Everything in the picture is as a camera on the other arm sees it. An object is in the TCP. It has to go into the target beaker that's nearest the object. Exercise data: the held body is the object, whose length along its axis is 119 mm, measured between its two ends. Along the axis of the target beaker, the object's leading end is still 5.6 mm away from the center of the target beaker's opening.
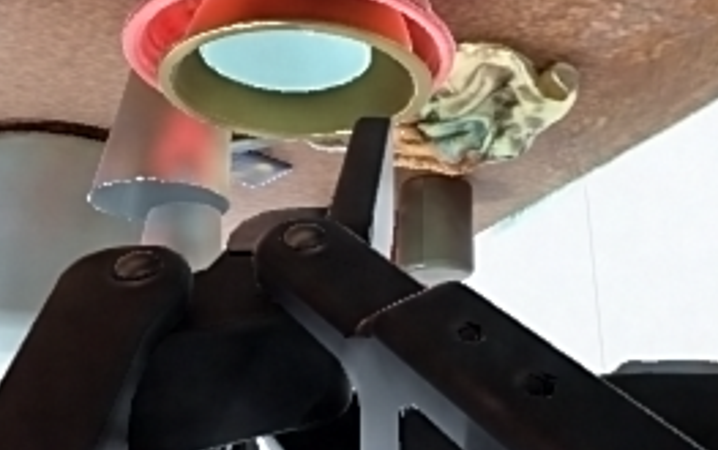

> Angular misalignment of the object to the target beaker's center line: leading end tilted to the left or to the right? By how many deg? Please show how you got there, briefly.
Leading end at [185, 211]
20 mm back along its center line: [182, 235]
If it were straight, that would be at [181, 235]
The difference has a component of 1.1 px to the right
At about 1.28 px/mm, that's 1.1 / 1.28 = 0.9 mm
Its rear end leans asin(0.9 / 20) = 3° that way, so its leading end points to the left
Final answer: 3° left
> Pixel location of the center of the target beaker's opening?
[160, 202]
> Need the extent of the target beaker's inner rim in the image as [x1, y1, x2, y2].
[89, 179, 229, 223]
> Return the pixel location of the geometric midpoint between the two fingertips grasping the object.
[207, 342]
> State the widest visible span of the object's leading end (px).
70
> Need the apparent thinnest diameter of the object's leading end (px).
20
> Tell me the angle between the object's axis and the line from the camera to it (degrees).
73
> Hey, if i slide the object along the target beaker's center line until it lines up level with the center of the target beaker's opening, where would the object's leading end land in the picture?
[186, 204]
